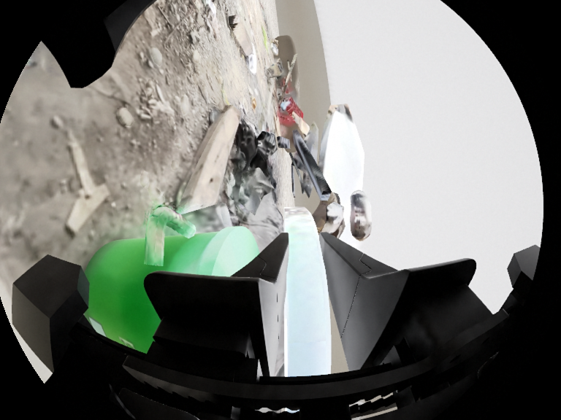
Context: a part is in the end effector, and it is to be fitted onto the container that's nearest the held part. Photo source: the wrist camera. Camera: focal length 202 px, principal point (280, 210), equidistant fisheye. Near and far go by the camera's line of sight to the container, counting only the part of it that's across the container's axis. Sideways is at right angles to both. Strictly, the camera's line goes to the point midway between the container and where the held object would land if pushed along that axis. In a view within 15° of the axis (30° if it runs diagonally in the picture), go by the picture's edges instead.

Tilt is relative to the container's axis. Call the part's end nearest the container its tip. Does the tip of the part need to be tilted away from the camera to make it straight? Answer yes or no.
yes

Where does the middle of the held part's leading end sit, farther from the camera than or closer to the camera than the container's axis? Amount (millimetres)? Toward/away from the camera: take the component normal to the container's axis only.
Can't tell exactly from this view: somewhere between 32.0 mm closer and 15.0 mm closer. I'd look again from closer, or from another side.

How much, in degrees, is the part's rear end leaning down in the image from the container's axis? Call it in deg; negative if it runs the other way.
-1

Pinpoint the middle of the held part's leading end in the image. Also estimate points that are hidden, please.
(284, 324)

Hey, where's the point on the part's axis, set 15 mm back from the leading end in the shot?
(301, 323)

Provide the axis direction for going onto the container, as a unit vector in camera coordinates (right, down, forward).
[-0.99, 0.06, 0.11]

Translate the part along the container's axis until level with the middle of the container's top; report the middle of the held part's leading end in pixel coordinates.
(240, 322)
